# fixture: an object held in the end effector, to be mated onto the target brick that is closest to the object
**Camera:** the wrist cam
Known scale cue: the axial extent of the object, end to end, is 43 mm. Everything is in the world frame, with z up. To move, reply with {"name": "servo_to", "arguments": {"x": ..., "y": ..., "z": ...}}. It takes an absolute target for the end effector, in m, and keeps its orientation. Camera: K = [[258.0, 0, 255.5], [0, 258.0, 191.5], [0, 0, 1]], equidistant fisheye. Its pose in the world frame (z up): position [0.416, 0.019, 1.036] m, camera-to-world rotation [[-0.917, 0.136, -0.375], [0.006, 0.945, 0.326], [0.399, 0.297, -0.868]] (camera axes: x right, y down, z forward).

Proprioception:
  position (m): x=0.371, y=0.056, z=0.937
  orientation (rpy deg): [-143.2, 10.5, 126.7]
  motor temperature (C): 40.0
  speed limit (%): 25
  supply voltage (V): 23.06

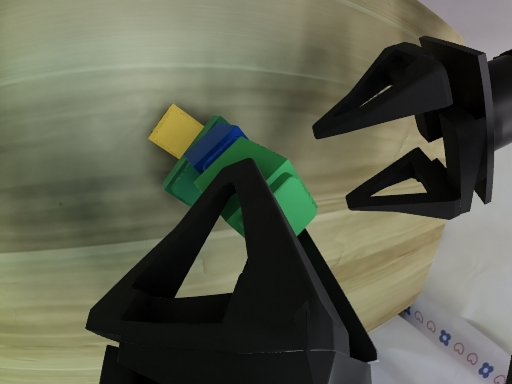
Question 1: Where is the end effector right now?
x=0.371, y=0.056, z=0.937
